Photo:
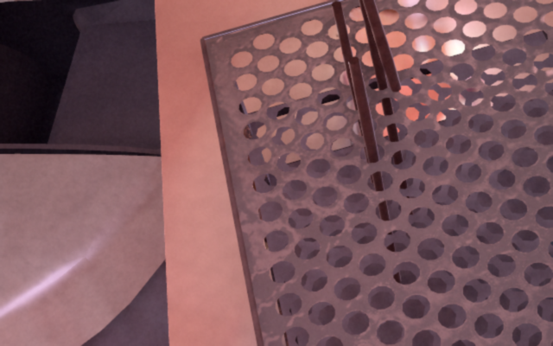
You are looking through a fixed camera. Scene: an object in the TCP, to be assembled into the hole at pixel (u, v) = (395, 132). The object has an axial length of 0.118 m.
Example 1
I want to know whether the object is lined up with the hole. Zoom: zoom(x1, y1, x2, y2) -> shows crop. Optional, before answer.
zoom(300, 0, 520, 220)
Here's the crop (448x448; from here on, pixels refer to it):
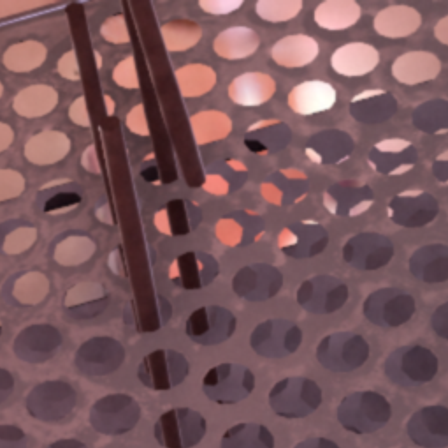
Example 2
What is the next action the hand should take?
Tilt the object's tail end 4 degrees to the right and 3 degrees further from the camera, pivoting on its leading end. Shift the object 3 mm to the left and 3 mm further from the camera. Then push it straight in.
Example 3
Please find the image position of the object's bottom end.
(195, 179)
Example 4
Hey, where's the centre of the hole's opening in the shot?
(194, 270)
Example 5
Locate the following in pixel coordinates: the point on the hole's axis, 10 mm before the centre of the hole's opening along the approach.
(186, 229)
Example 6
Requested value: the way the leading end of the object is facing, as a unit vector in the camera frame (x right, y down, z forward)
[0.28, 0.55, 0.79]
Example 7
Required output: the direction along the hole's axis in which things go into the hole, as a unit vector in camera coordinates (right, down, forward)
[0.21, 0.61, 0.76]
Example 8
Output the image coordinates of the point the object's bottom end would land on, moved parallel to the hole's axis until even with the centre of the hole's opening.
(214, 282)
